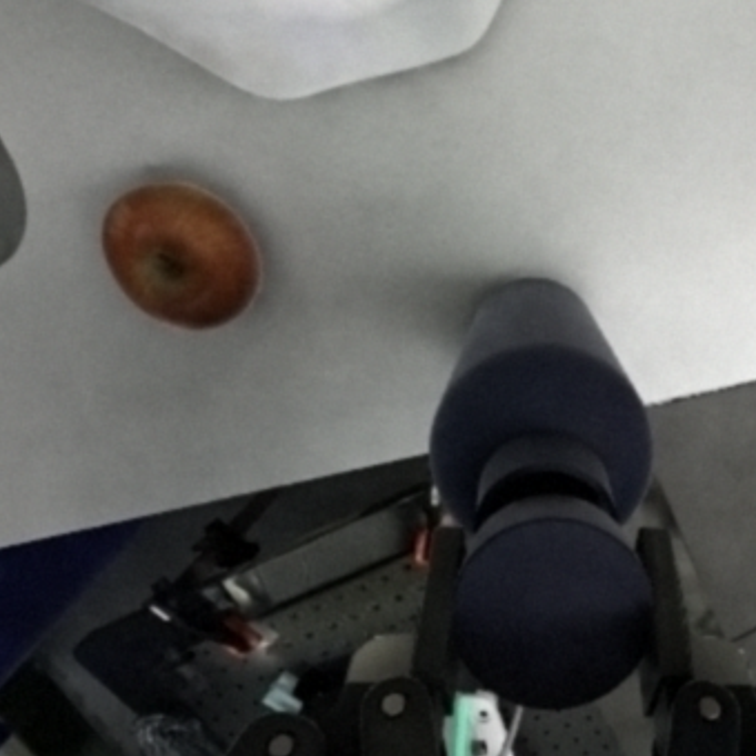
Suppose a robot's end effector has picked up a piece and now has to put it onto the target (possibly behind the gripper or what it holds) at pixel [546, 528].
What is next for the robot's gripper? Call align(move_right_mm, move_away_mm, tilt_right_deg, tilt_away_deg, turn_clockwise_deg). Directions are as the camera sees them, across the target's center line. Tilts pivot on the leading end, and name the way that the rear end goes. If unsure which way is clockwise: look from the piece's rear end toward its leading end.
align(-0.1, -8.6, 0, 16, 0)

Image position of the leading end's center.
[550, 577]

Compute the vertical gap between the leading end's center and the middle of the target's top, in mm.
9 mm

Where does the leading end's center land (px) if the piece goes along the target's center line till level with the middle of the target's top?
[548, 556]
